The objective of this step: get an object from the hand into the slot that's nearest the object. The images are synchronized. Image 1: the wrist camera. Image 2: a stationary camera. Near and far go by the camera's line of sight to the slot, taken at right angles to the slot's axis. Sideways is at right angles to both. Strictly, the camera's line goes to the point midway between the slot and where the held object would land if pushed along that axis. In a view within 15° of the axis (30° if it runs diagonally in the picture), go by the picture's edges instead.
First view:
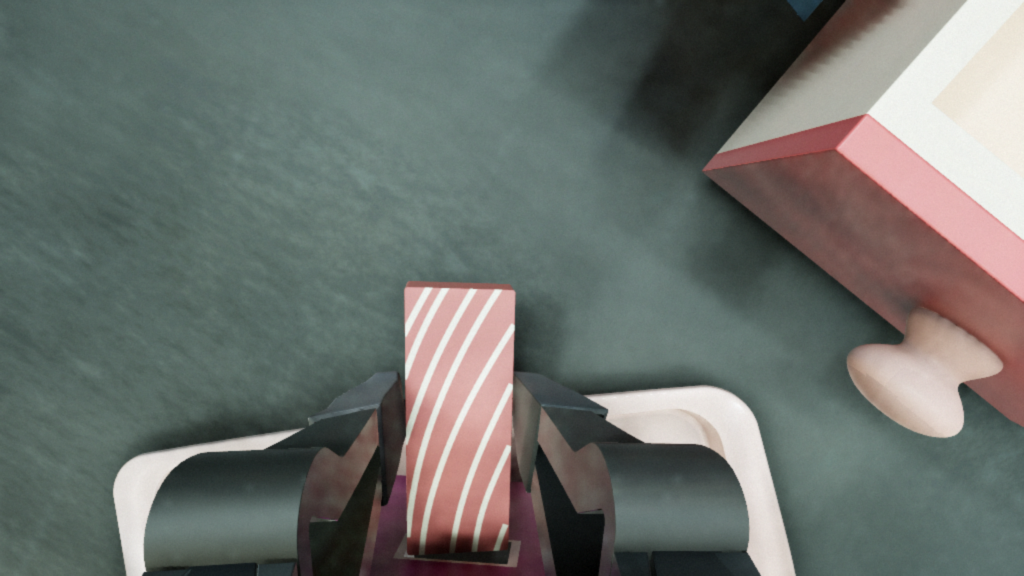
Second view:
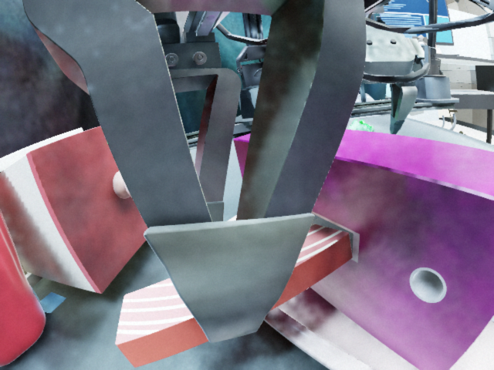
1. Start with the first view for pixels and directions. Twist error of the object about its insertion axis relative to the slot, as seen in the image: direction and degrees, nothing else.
counterclockwise 13°

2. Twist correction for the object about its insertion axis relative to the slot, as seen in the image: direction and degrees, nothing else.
clockwise 13°

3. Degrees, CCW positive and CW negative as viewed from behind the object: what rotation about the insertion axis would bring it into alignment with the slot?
-13°

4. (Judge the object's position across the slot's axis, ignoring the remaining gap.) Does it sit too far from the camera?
Yes.

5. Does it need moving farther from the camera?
No.
